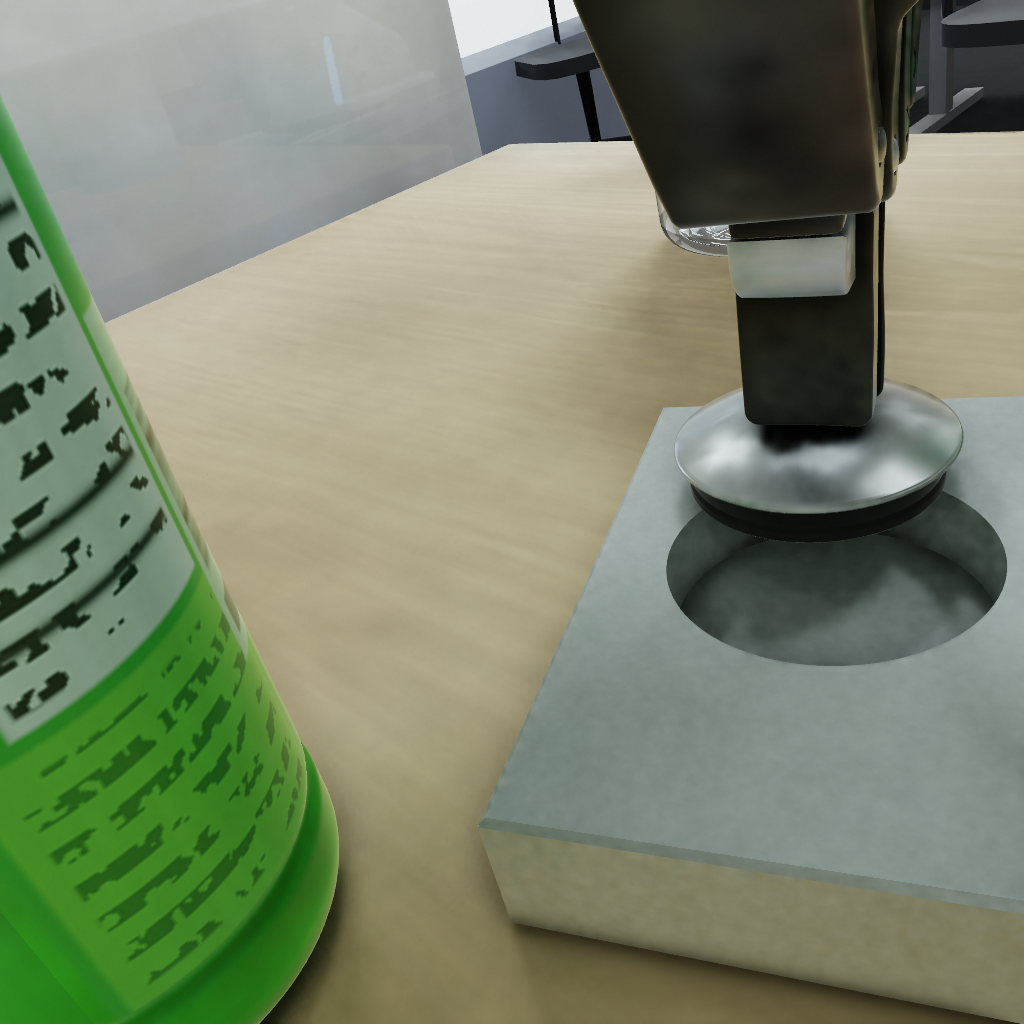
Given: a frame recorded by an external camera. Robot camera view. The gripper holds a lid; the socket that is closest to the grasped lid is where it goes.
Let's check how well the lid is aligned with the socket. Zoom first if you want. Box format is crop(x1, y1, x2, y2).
crop(514, 330, 1024, 840)
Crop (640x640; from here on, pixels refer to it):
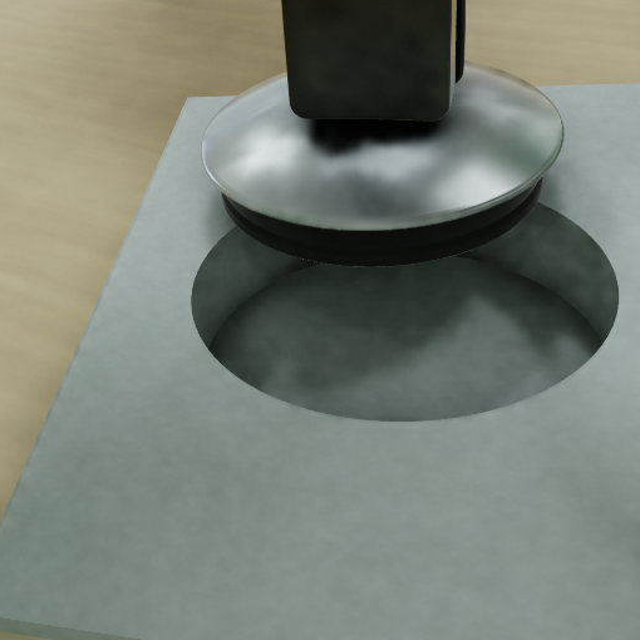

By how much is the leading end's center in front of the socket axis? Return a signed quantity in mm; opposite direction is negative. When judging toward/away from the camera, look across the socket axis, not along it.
-24

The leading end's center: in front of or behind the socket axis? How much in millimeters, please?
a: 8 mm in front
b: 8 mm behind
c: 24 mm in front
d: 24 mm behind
d

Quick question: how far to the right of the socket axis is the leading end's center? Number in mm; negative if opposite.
-2

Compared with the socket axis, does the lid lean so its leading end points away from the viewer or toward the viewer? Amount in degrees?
1 degree toward

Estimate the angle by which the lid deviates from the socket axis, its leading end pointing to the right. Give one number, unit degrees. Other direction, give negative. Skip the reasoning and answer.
-1

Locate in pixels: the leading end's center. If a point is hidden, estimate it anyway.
[375, 180]

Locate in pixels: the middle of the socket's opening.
[392, 283]

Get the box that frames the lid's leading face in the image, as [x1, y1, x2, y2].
[221, 107, 542, 268]

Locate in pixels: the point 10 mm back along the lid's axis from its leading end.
[373, 122]

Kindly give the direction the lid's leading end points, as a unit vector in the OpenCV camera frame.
[0.20, 0.83, 0.52]

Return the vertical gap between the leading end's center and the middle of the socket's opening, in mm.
1

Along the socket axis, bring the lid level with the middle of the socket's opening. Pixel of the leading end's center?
[376, 188]

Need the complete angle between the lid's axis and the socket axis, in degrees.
1
